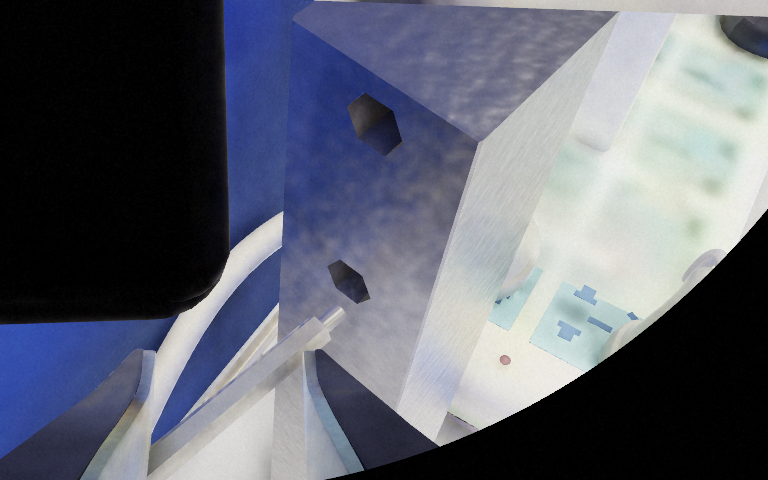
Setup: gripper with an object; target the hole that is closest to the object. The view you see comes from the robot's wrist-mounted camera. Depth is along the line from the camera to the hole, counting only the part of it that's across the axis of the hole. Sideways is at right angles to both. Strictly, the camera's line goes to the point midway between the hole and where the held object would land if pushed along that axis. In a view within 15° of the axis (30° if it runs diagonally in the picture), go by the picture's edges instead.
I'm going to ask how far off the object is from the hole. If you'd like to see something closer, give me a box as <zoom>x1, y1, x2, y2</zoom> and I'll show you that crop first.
<zoom>130, 190, 420, 480</zoom>
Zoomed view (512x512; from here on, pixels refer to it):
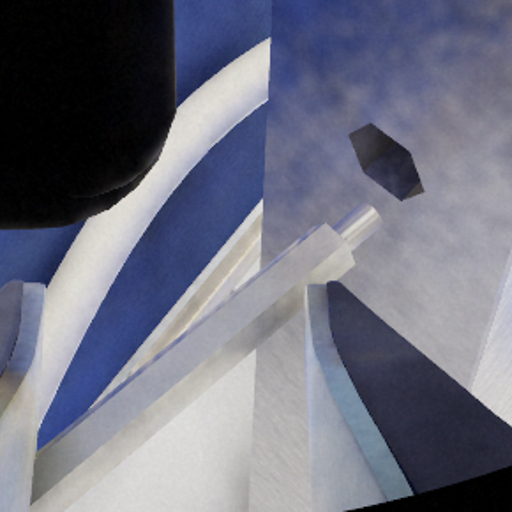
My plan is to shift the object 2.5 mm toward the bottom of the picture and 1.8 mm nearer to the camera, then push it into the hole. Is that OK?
No. That move goes the wrong way. Tilt the object's rear end 4° toward the bottom of the picture, pivoting on its leading end. Move the object 2.5 mm toward the top of the picture and 1.8 mm nearer to the camera. Then slide it straight in.
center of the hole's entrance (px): (386, 163)
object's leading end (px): (372, 213)
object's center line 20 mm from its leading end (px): (213, 345)
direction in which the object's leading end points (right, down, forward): [0.67, -0.54, 0.51]
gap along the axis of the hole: 3.9 mm
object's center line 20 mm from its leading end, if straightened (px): (225, 357)
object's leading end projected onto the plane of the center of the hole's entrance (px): (398, 187)
